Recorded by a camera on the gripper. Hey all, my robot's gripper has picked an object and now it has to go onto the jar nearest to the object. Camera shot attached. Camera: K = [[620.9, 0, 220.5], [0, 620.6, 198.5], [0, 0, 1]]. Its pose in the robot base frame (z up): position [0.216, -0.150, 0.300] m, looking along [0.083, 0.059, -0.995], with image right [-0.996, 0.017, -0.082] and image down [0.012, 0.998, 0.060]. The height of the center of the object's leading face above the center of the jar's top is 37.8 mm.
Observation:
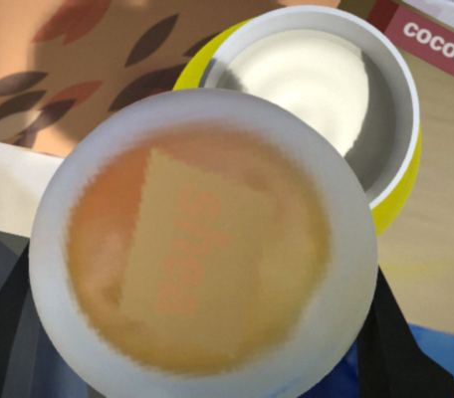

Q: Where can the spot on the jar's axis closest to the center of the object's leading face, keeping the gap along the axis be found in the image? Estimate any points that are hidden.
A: [313, 107]
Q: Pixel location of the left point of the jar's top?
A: [192, 120]
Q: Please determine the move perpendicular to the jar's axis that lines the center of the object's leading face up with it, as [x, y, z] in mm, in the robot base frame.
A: [-24.1, -29.7, 0.0]
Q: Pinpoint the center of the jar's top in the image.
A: [304, 119]
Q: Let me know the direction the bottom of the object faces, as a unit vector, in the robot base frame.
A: [0.12, -0.19, -0.97]
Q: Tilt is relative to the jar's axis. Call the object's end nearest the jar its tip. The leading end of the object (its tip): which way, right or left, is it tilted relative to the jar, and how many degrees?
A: Left, 7°
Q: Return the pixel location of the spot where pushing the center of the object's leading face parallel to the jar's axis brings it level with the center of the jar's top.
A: [218, 227]
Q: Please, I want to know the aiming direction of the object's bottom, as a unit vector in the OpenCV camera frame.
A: [-0.04, -0.25, 0.97]
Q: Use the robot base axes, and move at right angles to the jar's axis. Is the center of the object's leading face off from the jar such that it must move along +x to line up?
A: no
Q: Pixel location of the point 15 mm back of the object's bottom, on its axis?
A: [205, 270]
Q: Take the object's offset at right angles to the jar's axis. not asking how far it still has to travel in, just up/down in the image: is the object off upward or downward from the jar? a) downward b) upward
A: a
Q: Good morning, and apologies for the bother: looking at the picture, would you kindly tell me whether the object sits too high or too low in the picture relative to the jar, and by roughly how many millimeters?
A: Too low, by 30.2 mm
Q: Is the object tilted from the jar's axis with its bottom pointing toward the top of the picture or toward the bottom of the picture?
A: up
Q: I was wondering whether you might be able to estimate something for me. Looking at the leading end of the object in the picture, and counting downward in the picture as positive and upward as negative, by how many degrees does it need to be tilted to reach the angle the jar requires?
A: +11°
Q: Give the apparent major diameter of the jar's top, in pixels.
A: 228 px
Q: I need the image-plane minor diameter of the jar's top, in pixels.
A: 222 px
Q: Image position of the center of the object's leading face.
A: [204, 246]
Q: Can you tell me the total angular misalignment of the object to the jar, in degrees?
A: 13°
